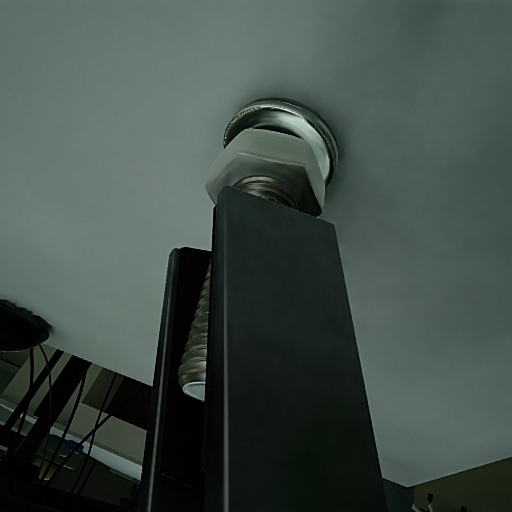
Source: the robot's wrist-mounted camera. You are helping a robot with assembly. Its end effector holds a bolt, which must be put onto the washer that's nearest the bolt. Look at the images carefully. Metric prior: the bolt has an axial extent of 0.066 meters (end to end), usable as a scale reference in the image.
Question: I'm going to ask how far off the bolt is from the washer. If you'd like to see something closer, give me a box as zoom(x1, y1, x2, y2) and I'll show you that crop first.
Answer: zoom(170, 40, 410, 280)
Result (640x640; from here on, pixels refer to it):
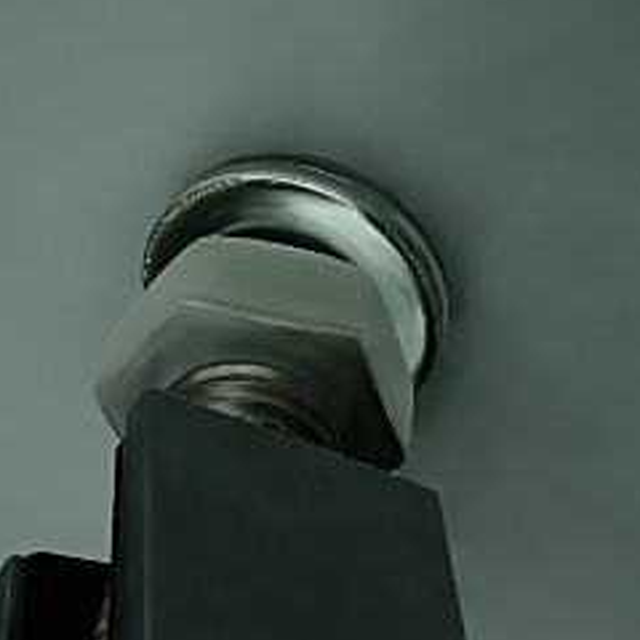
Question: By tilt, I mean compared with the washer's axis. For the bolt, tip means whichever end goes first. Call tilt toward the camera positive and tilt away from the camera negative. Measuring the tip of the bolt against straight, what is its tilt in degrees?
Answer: -3°
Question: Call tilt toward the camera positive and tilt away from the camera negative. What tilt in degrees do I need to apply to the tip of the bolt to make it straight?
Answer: +3°
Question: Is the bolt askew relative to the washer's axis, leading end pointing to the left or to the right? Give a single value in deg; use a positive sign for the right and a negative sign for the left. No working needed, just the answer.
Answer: -10
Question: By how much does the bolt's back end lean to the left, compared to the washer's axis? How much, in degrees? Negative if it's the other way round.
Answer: -10
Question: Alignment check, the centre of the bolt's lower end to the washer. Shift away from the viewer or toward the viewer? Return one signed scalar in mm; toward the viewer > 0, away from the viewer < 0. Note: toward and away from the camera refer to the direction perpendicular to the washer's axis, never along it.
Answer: -2.4
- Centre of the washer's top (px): (283, 319)
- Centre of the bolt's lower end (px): (265, 353)
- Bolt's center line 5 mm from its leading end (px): (259, 384)
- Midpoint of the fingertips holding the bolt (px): (207, 538)
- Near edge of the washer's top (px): (344, 198)
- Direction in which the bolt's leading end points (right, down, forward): [0.17, -0.79, 0.58]
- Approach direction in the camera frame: [0.34, -0.76, 0.56]
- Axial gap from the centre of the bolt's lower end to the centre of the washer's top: 8.8 mm
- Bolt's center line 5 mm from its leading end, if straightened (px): (250, 383)
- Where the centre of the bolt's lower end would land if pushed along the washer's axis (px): (290, 305)
